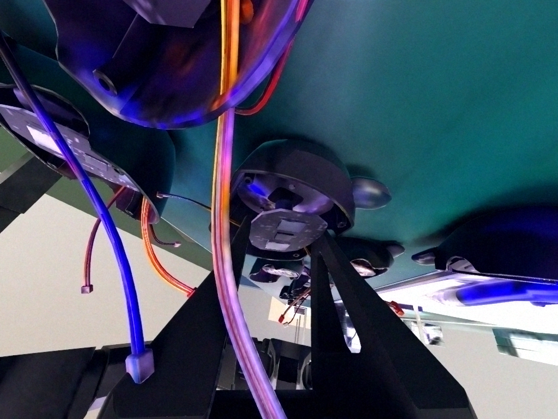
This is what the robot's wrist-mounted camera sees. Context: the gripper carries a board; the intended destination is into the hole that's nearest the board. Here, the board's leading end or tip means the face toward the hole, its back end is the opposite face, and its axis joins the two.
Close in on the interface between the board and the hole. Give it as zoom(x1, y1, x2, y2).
zoom(240, 150, 340, 250)
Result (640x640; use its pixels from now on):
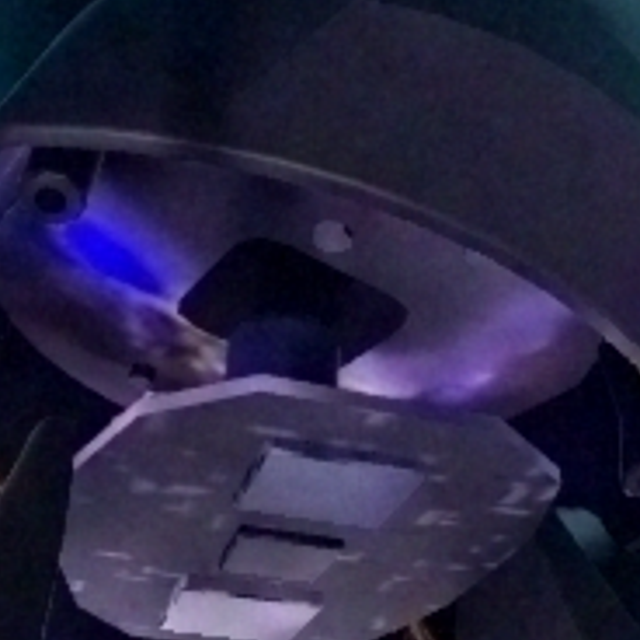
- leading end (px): [283, 336]
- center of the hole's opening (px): [289, 312]
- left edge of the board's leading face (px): [227, 331]
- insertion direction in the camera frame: [0.18, -0.86, 0.48]
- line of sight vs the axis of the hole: 57.2°
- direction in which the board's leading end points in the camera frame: [0.06, -0.87, 0.49]
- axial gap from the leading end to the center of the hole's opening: 3.2 mm
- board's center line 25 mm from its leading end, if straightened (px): [240, 555]
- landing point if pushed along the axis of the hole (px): [288, 312]
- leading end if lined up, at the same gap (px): [284, 337]
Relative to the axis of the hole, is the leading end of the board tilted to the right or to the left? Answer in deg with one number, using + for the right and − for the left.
-7.1
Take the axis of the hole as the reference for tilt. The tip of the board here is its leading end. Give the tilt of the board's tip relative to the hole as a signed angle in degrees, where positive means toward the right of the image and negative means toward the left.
-7.1°
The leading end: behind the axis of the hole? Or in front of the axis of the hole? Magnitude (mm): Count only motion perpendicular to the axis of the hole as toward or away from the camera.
in front, 0.1 mm
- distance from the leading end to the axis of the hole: 0.2 mm
